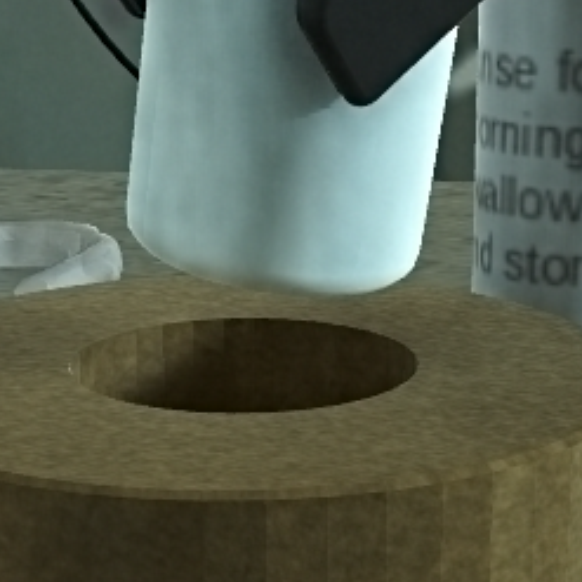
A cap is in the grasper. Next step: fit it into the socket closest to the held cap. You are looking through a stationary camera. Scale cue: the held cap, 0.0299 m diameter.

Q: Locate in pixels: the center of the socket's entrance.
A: (245,361)
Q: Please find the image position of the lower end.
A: (271,250)
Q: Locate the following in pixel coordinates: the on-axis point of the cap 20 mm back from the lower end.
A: (297,56)
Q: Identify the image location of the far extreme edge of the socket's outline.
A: (245,317)
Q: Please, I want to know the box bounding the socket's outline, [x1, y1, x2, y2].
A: [70, 318, 417, 413]
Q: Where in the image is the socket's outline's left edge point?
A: (69,363)
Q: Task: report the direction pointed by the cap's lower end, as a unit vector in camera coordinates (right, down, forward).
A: [-0.16, 0.89, 0.42]
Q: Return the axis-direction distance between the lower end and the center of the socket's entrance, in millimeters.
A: 9.3 mm
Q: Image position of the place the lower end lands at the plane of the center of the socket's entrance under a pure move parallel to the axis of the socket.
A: (272,339)
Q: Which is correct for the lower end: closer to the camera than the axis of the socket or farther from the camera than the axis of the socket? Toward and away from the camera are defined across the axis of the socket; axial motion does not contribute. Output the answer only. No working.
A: Farther
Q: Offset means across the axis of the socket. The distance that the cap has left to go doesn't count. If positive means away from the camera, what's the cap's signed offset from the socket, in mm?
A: +8.5 mm
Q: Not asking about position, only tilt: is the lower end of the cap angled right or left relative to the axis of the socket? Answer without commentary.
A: Left
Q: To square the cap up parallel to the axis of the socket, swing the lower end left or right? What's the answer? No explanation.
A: Right
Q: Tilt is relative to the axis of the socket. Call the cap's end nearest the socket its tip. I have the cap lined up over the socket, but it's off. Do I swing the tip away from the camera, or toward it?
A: Toward the camera.
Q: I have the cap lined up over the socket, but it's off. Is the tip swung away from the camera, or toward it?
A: Away from the camera.
